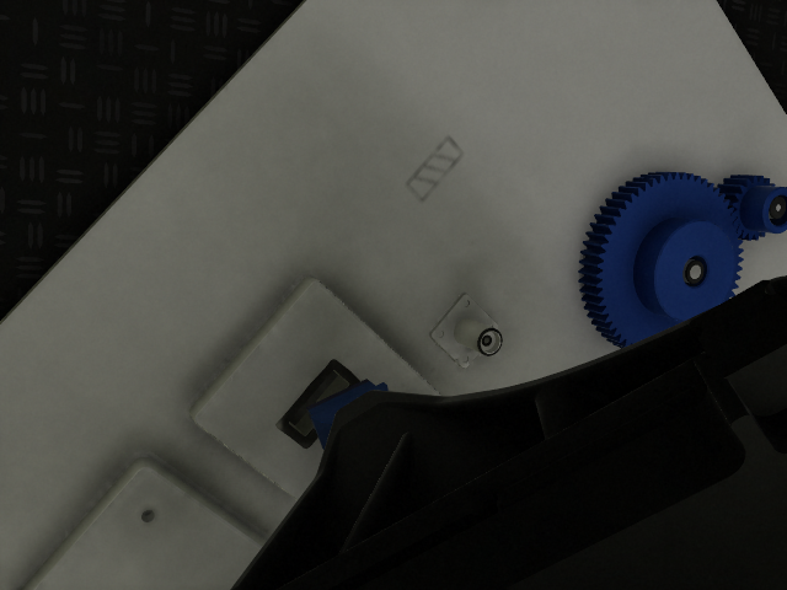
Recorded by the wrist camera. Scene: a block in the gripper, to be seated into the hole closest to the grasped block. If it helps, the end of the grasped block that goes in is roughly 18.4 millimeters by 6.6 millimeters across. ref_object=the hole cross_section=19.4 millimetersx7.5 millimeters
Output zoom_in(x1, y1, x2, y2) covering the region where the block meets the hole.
zoom_in(260, 290, 420, 450)
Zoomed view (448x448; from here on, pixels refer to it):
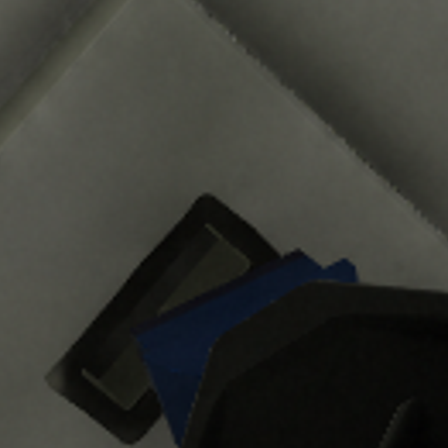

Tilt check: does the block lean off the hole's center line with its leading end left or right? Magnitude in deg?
0 degrees

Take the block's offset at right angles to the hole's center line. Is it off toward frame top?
Yes

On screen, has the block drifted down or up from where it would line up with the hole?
Up

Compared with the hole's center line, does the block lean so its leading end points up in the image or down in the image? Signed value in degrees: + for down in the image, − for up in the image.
-1

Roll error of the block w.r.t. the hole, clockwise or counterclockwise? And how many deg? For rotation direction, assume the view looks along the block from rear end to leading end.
27 degrees clockwise

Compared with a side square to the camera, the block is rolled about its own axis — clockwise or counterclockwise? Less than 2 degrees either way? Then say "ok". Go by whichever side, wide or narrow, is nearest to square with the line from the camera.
Clockwise
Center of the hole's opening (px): (168, 318)
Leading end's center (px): (225, 317)
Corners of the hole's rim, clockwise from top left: (206, 221), (257, 265), (131, 416), (78, 373)
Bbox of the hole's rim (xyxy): [78, 221, 257, 416]
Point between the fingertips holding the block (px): (309, 350)
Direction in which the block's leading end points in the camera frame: [-0.40, -0.19, 0.89]
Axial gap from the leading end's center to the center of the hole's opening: 9 mm
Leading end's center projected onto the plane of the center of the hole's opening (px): (193, 289)
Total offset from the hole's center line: 4 mm
